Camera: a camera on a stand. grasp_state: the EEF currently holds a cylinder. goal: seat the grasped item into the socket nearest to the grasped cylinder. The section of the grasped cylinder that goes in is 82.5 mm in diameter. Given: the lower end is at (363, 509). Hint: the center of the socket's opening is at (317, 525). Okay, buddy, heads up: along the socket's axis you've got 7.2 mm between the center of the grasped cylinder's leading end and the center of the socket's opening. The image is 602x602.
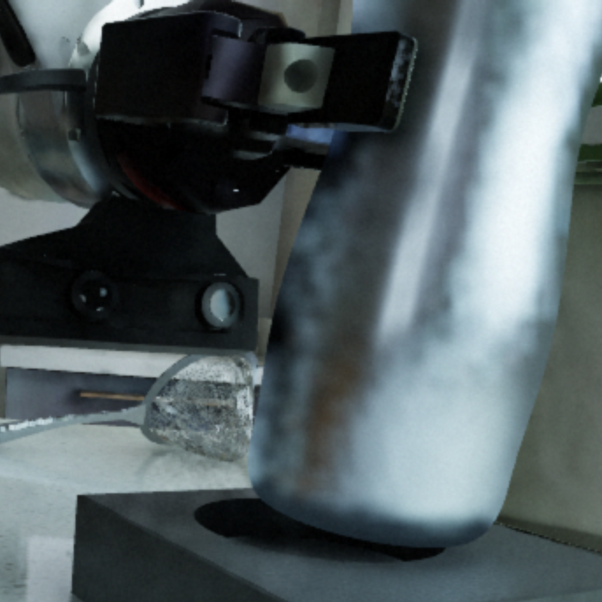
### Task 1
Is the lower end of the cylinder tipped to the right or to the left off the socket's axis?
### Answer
Left
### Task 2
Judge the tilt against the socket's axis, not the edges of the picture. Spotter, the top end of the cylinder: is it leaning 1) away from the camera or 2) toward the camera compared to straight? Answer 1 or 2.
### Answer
2
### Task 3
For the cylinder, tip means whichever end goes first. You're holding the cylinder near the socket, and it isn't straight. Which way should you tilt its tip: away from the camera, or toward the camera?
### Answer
toward
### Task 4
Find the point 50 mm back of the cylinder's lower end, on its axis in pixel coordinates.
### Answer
(400, 358)
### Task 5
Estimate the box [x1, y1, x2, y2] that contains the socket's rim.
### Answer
[193, 498, 446, 562]
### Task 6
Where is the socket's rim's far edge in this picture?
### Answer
(323, 502)
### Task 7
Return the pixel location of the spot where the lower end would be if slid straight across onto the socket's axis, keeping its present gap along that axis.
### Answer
(320, 505)
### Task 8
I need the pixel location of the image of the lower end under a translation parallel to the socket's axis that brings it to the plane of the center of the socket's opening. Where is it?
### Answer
(360, 529)
